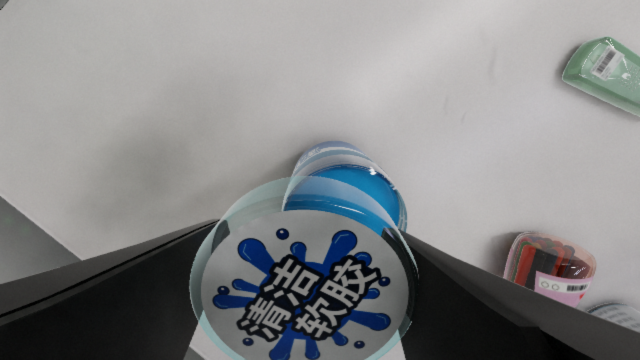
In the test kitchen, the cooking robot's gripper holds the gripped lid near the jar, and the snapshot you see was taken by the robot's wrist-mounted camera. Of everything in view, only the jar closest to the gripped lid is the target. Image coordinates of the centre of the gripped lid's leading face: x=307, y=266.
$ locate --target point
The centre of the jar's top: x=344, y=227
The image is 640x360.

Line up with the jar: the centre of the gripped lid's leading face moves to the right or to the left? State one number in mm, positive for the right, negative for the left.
+16.5
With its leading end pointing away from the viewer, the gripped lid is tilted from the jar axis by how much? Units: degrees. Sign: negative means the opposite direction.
0
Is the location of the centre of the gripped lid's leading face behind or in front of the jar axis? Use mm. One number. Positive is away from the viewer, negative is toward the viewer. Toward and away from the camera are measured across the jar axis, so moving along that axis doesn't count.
-6.5
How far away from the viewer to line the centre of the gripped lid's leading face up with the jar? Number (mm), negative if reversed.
+6.5
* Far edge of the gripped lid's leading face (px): x=317, y=335
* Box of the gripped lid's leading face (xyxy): [212, 175, 402, 336]
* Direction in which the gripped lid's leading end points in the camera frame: [-0.01, -0.31, 0.95]
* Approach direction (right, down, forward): [-0.02, -0.31, 0.95]
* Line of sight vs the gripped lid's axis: 39°
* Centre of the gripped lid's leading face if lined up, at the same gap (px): x=356, y=276
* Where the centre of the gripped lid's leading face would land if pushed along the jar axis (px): x=309, y=219
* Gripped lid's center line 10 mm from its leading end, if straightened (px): x=306, y=287
